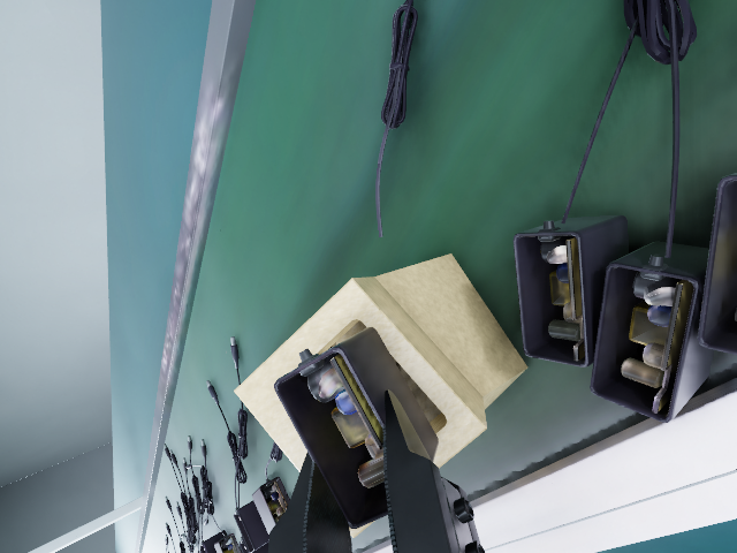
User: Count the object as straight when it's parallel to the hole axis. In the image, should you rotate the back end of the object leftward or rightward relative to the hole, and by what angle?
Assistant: Rightward, 3°
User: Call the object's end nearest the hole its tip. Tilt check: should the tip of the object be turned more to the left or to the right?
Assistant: left
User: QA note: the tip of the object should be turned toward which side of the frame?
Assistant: Left
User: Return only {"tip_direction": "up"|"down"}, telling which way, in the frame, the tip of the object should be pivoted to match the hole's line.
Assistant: {"tip_direction": "down"}
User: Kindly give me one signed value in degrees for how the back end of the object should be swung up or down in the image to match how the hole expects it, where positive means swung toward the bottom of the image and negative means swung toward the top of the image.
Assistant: -2°
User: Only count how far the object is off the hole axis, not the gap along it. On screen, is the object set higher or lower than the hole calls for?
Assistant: lower
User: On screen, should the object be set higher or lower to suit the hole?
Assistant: higher
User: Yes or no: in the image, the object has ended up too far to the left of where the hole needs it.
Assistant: No
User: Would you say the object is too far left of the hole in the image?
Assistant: No
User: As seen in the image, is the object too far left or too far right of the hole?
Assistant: Too far right
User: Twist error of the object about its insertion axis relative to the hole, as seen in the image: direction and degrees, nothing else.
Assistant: clockwise 12°
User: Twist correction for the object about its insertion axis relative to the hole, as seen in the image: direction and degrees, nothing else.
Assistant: counterclockwise 12°
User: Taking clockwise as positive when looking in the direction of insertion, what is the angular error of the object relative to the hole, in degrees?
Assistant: 12°
